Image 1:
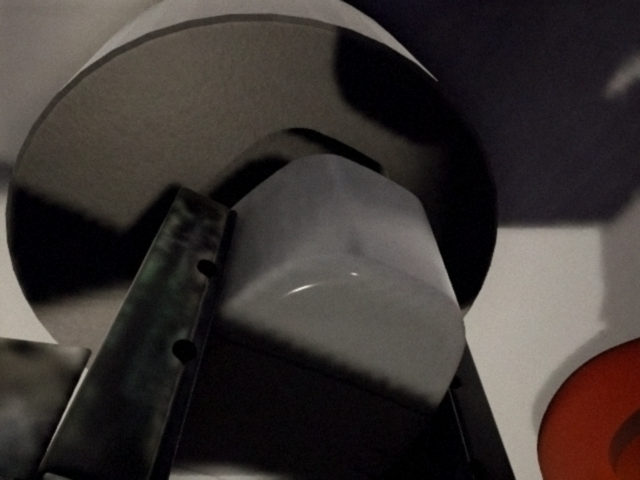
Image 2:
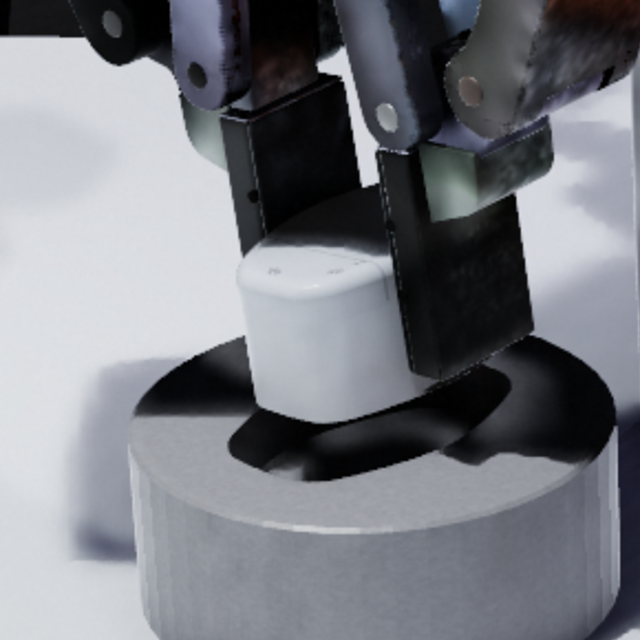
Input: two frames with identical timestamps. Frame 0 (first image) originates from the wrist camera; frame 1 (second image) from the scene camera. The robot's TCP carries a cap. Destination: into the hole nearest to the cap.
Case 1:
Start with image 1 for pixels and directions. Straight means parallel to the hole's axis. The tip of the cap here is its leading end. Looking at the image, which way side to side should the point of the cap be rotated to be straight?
Left
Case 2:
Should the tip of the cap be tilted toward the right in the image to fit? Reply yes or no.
no
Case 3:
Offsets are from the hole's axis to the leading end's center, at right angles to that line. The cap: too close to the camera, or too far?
Too close
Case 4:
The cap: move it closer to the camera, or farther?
Farther
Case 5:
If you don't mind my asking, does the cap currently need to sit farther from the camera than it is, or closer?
farther
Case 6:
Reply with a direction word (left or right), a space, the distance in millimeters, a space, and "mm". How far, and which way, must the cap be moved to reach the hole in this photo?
left 3 mm
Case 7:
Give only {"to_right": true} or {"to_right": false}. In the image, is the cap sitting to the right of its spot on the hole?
{"to_right": true}
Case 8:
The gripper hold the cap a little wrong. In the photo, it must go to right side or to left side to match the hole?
Left side
